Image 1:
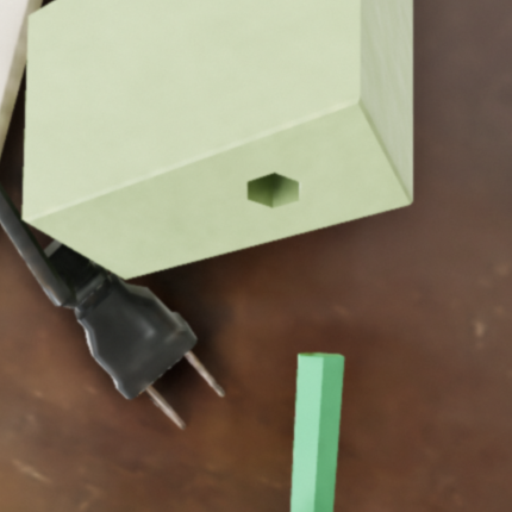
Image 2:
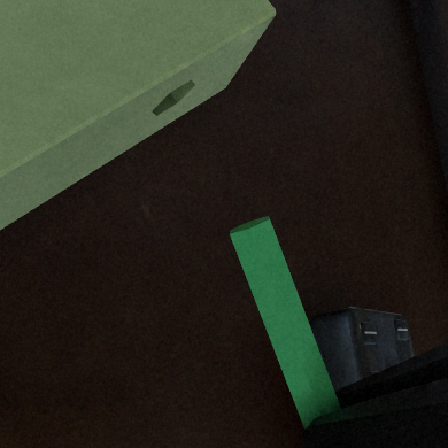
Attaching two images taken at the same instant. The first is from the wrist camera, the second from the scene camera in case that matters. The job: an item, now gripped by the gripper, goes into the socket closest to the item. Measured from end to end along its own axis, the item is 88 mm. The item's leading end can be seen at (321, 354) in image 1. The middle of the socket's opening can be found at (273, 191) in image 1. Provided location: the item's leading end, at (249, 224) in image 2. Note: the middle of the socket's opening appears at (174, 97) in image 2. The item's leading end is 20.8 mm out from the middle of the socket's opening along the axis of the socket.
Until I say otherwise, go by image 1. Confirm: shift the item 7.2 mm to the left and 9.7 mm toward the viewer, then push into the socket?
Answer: Not yet. Swing the item's tail end 2° to the right and 22° toward the viewer, pivoting on its leading end. Then make that move, and push it straight in.
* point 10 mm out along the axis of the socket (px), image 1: (273, 259)
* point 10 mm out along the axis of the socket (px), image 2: (217, 149)
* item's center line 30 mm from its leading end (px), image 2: (312, 391)
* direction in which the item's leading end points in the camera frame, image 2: [-0.32, -0.93, -0.18]
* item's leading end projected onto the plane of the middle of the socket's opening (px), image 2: (165, 124)
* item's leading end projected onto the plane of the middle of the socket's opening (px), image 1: (321, 225)

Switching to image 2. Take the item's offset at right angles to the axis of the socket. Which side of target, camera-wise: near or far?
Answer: Far.

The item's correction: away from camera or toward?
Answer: Toward the camera.
